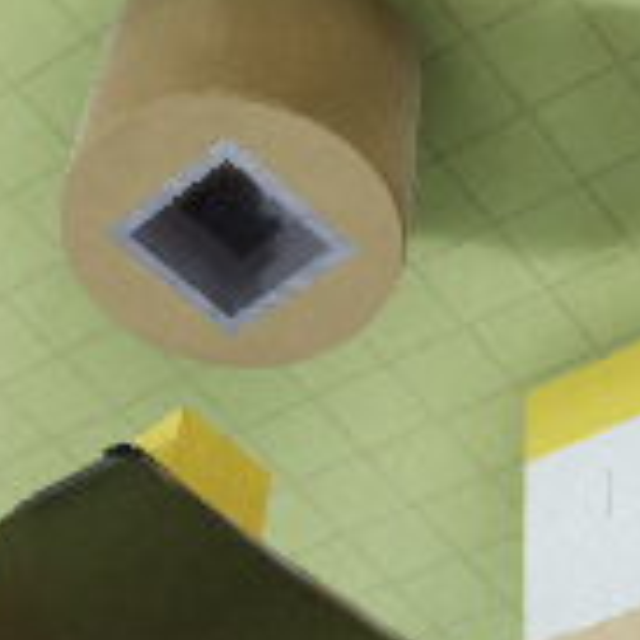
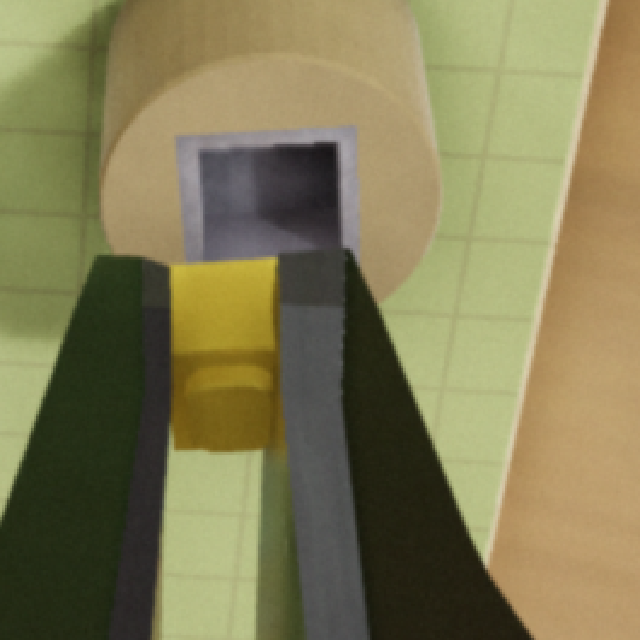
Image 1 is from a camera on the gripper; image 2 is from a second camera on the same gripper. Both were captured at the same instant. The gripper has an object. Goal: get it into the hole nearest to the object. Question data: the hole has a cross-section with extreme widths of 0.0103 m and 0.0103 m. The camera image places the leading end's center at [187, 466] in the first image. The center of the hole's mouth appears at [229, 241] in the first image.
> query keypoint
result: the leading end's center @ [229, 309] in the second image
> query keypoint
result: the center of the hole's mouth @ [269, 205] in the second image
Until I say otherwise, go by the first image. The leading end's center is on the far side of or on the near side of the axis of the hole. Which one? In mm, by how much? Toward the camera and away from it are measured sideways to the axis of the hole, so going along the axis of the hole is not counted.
4.7 mm to the far side
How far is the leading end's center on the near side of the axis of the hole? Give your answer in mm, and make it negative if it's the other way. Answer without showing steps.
-4.7
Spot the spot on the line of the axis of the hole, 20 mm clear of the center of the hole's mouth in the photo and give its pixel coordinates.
[189, 443]
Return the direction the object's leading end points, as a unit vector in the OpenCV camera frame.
[0.16, -0.65, 0.74]
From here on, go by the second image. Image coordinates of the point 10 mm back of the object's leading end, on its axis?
[231, 405]
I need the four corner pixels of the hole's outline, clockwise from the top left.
[194, 149], [339, 141], [343, 259], [203, 266]
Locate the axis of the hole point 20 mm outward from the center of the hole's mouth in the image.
[277, 376]
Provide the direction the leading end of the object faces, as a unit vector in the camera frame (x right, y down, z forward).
[0.06, -0.58, 0.81]
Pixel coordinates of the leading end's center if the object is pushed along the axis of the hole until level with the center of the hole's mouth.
[226, 164]
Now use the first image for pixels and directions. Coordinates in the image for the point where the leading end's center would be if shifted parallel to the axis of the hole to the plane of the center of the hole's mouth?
[221, 291]
